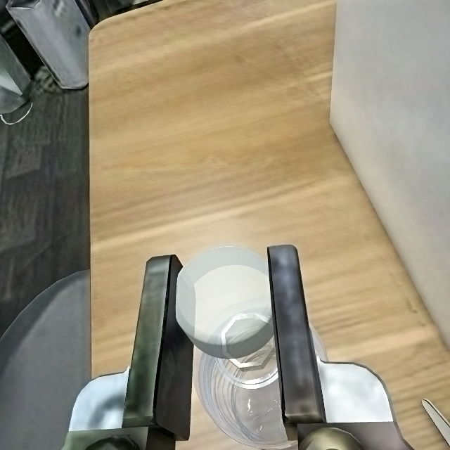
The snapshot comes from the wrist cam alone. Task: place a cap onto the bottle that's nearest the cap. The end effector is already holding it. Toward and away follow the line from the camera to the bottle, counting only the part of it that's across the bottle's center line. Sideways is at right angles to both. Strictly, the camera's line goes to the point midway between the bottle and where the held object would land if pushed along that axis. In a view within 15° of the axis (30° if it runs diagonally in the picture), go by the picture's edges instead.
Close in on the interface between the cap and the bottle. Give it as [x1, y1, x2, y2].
[140, 240, 350, 450]
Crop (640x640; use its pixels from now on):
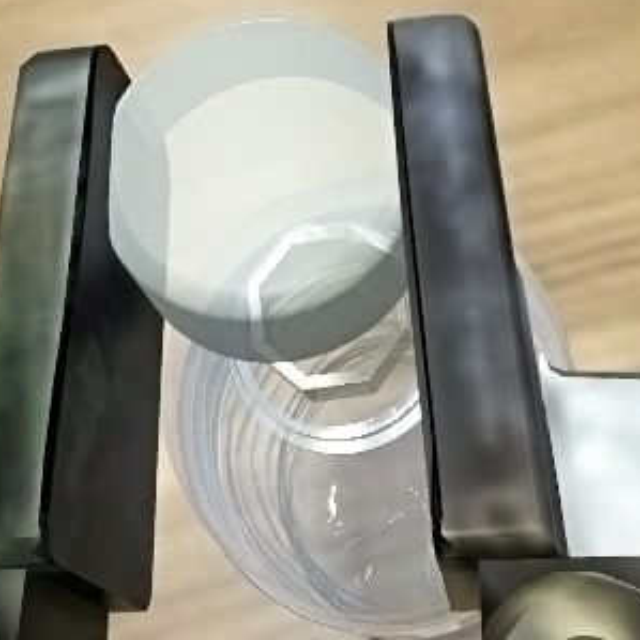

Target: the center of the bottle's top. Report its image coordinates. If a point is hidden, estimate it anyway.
x=326, y=304

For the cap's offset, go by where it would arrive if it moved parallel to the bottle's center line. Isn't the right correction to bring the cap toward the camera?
No

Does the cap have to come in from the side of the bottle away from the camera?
No

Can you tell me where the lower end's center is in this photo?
x=278, y=208

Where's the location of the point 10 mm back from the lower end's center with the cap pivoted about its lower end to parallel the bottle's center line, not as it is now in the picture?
x=255, y=164

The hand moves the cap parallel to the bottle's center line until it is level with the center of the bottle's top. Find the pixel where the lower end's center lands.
x=347, y=348

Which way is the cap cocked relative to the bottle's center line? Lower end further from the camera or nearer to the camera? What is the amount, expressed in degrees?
4.2° nearer

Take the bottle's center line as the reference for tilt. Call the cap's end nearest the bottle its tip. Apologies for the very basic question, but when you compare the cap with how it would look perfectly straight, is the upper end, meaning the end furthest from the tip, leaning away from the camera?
Yes

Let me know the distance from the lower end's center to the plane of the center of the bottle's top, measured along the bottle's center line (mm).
49.1

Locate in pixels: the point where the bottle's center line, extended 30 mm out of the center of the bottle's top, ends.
x=285, y=224

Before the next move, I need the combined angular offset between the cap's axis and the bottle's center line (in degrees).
4.7
